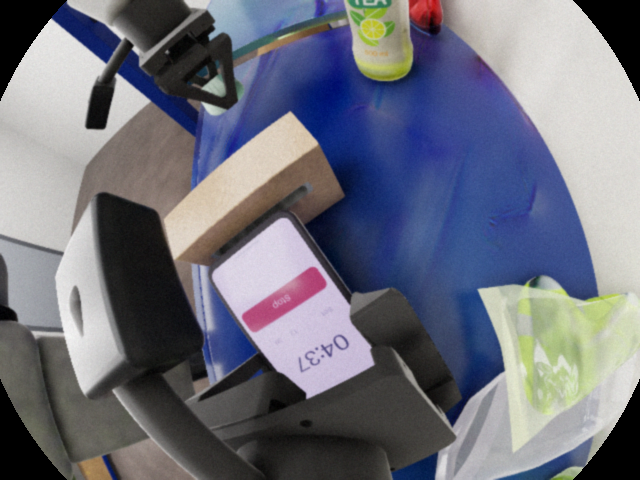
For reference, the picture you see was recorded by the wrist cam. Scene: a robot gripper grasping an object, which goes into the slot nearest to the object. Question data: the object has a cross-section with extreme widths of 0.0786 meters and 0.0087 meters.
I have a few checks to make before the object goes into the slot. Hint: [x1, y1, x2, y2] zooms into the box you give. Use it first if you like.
[60, 90, 450, 480]
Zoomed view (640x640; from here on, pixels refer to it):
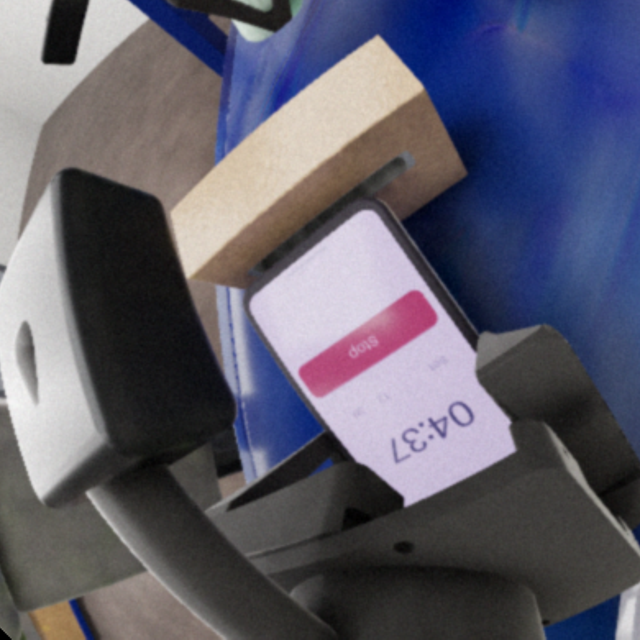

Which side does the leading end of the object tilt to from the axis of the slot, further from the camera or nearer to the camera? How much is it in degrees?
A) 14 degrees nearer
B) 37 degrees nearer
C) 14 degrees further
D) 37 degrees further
A

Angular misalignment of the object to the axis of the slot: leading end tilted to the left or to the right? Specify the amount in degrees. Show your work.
Leading end at [299, 245]
50 mm back along its center line: [368, 347]
If it were straight, that would be at [353, 353]
The difference has a component of 14.8 px to the right
At about 2.57 px/mm, that's 14.8 / 2.57 = 5.8 mm
Its back end leans asin(5.8 / 50) = 7° that way, so its leading end points to the left
=> left, 7 degrees

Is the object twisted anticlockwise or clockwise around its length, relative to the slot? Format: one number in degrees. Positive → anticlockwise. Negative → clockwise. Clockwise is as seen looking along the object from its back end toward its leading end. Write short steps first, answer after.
Across its leading end, its midline runs from [245, 290] to [364, 194]
Matched to the slot, that would run from [245, 290] to [364, 194]
So it's rolled about 0°
=> 0

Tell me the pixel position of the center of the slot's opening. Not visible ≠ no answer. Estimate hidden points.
[326, 218]

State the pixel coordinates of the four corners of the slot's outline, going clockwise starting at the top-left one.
[250, 269], [399, 154], [409, 167], [268, 273]

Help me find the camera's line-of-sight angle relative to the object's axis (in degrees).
75 degrees

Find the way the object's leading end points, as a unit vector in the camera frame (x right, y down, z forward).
[-0.58, -0.81, 0.07]

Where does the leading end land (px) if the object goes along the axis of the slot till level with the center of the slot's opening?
[293, 232]

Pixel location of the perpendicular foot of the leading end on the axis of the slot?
[333, 231]
